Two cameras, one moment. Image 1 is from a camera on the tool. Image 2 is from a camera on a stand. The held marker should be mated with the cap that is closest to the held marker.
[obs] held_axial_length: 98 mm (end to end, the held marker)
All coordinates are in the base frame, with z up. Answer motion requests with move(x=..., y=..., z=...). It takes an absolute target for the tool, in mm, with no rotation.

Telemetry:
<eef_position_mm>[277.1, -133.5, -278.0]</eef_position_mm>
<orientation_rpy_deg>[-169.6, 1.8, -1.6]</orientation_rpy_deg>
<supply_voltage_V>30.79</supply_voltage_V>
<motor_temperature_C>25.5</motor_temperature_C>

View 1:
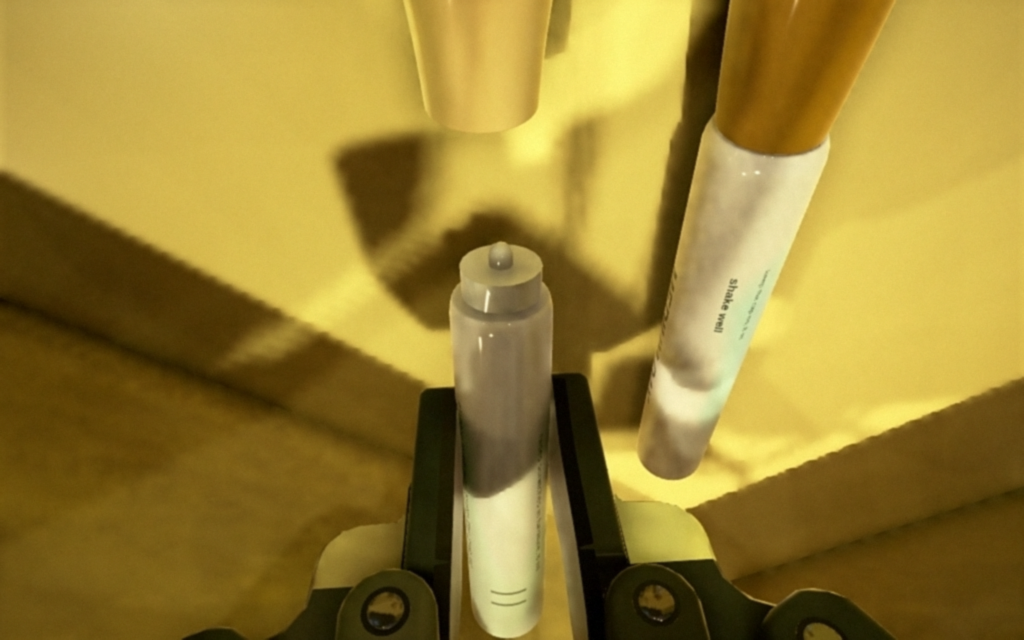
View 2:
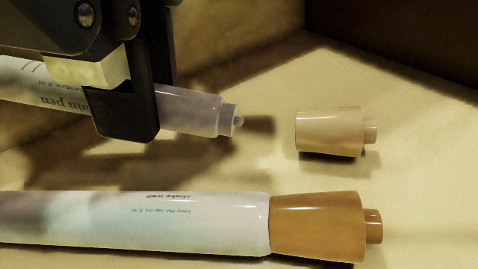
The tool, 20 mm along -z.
move(x=277.1, y=-133.5, z=-298.0)
